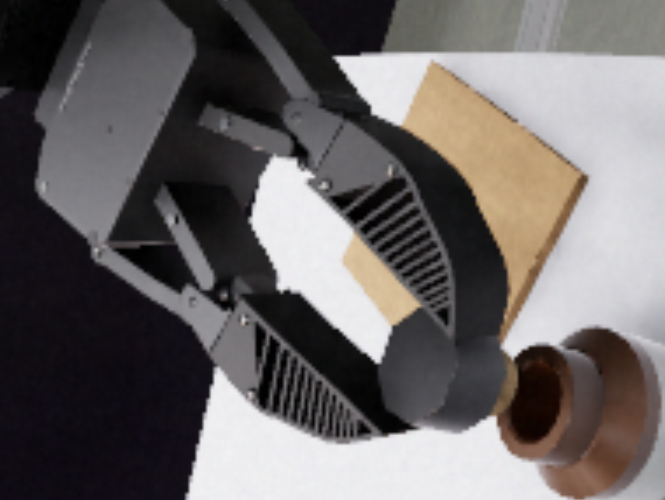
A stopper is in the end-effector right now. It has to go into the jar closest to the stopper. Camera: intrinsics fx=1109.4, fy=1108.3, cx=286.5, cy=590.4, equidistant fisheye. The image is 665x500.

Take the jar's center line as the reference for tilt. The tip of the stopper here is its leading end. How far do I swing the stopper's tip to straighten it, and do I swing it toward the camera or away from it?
7.3°, toward the camera
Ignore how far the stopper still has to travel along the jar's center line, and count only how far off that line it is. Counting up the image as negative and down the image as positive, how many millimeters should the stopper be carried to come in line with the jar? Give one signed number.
+2.8 mm
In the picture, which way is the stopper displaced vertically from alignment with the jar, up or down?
Up
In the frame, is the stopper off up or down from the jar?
up
